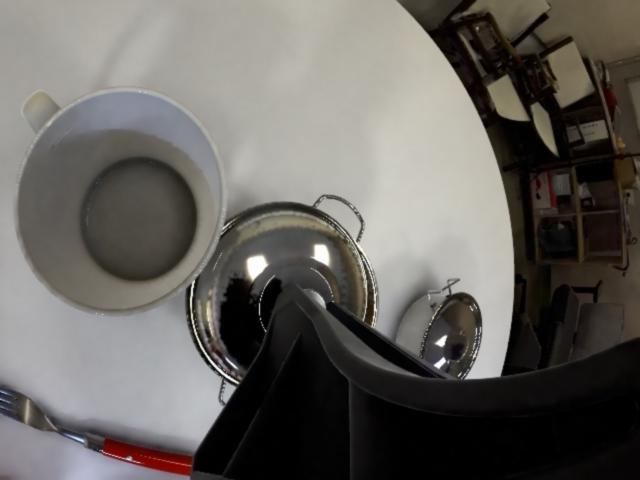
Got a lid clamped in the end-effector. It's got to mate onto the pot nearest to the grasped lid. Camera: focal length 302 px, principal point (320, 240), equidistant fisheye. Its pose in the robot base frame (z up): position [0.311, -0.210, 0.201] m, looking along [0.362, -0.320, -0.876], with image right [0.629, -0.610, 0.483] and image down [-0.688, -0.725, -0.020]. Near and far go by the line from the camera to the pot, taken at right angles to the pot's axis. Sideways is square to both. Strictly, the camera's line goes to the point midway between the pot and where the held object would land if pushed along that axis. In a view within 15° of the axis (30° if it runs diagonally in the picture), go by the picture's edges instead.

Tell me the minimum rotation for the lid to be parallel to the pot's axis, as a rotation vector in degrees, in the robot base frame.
[0, 0, 0]
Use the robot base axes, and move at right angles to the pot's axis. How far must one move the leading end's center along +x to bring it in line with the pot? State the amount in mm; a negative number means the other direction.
2.5
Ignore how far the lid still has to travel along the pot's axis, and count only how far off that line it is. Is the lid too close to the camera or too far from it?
Too close
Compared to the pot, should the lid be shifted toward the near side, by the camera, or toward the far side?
Toward the far side, 12.0 mm.
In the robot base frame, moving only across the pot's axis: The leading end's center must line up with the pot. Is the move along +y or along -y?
-y
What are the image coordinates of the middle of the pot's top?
(304, 313)
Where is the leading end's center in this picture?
(287, 302)
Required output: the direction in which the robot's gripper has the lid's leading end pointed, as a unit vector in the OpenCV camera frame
[-0.48, 0.02, 0.88]
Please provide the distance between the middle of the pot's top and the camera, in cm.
15.2 cm
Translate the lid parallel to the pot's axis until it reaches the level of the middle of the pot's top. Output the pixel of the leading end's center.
(285, 301)
